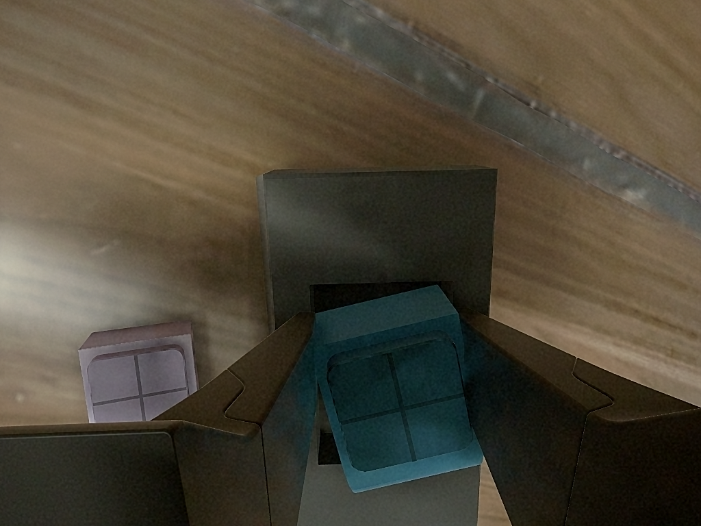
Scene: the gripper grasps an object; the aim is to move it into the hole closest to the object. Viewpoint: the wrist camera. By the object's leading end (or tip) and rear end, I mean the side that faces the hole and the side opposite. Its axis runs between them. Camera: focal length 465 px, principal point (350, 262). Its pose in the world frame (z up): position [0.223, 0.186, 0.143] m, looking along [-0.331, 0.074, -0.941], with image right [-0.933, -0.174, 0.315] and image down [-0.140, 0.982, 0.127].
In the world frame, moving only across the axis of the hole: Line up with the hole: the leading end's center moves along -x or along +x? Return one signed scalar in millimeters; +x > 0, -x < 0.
+3.2

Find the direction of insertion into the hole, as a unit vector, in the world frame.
[-0.27, -0.17, -0.95]

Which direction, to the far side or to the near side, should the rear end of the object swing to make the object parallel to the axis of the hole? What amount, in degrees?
near side, 1 degree

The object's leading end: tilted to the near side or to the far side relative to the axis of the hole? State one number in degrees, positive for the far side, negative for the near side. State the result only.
-1

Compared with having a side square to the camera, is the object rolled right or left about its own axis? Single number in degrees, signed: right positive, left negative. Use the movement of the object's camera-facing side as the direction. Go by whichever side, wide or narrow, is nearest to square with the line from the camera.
+1

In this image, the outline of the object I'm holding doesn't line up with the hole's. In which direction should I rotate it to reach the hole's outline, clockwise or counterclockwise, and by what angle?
Clockwise, 12°.

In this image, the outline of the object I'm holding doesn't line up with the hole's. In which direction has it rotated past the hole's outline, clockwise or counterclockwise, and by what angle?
Counterclockwise, 12°.

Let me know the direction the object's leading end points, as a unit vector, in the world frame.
[-0.25, -0.18, -0.95]

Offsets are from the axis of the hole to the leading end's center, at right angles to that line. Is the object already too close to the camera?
No

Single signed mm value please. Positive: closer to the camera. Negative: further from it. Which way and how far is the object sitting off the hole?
-1.7

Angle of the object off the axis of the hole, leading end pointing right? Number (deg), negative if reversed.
-1

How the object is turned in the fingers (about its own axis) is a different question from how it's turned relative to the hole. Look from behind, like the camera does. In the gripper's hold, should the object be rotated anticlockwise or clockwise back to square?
It should be rotated clockwise by 12 degrees.

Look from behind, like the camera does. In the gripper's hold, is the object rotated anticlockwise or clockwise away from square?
It's rotated anticlockwise by 12 degrees.

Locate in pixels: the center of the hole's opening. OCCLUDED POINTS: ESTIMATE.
(382, 377)

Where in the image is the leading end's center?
(394, 383)

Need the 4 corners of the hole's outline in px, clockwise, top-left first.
(309, 284), (453, 280), (447, 460), (317, 465)

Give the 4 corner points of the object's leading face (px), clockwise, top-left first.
(311, 313), (437, 283), (469, 446), (356, 472)

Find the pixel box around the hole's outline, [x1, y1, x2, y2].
[309, 280, 453, 465]

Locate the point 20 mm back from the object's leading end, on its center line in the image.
(406, 430)

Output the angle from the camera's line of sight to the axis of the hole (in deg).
29 degrees

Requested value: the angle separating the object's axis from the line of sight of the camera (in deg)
31 degrees

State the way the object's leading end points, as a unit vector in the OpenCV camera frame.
[-0.04, -0.26, 0.96]

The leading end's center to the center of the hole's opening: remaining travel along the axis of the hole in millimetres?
1.0 mm

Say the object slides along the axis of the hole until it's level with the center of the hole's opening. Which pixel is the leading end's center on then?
(394, 381)

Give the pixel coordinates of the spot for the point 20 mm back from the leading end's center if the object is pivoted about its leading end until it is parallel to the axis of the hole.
(405, 430)

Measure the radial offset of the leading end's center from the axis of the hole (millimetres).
3.3 mm
